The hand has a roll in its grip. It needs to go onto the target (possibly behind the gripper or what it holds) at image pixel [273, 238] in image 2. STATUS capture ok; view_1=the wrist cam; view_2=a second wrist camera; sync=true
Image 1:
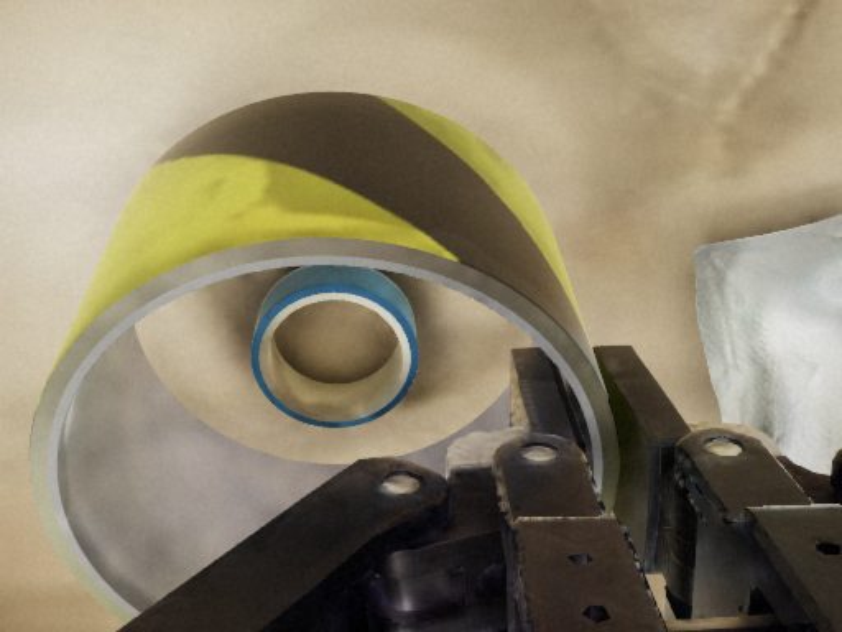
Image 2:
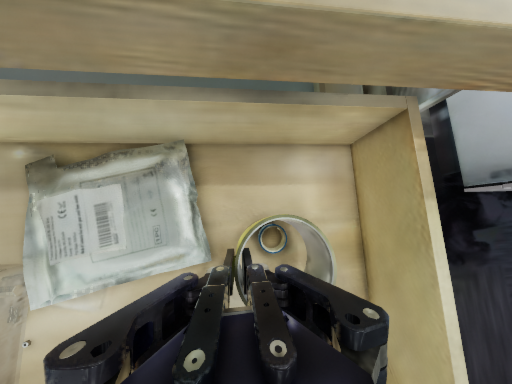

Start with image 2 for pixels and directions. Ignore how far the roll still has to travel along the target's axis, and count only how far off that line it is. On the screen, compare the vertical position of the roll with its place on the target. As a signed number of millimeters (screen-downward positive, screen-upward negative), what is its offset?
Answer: +16.0 mm
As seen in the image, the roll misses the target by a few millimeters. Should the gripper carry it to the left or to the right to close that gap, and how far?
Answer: To the right, 1.1 mm
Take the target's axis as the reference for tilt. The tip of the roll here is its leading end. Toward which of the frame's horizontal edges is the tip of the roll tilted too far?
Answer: Toward the bottom edge
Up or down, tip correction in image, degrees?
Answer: Up 4°
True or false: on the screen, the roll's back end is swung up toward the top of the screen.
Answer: True
